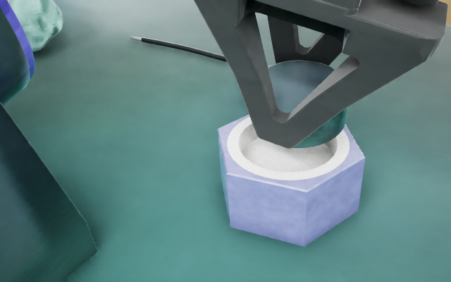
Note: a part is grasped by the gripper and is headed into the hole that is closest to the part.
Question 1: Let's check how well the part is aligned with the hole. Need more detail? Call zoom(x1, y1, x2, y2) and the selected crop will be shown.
zoom(190, 0, 390, 200)
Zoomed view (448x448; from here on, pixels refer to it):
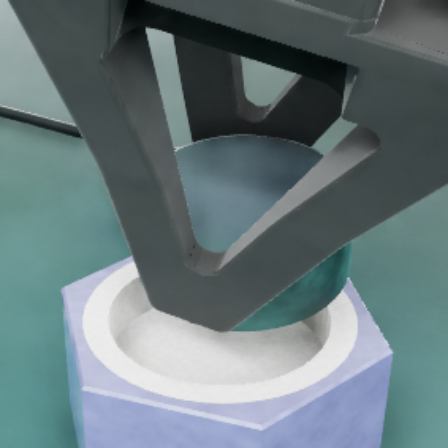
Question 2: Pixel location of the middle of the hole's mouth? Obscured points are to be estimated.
[218, 316]
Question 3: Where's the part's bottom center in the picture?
[242, 261]
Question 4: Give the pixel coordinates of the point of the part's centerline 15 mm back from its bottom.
[242, 194]
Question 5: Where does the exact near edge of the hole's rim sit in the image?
[215, 385]
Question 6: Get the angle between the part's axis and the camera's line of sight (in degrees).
51°
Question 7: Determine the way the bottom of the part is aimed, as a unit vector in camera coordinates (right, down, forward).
[0.09, 0.74, 0.67]
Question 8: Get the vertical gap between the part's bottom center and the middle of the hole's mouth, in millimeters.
6 mm
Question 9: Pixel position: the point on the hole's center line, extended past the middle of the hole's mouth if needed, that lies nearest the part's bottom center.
[218, 290]
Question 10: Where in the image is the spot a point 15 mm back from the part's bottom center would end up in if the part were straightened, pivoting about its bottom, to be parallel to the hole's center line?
[244, 189]
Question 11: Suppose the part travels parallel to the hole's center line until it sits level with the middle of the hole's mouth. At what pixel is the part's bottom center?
[241, 286]
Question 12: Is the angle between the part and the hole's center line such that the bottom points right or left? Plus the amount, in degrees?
Right, 1°
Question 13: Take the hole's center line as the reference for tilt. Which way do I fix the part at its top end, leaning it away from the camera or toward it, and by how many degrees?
Away from the camera, 7°
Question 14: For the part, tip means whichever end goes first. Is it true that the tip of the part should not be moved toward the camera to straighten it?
No
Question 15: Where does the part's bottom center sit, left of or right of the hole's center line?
Right
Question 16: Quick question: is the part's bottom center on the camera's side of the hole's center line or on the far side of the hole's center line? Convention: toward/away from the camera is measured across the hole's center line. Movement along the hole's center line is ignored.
Far side
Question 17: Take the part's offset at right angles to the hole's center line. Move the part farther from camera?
No
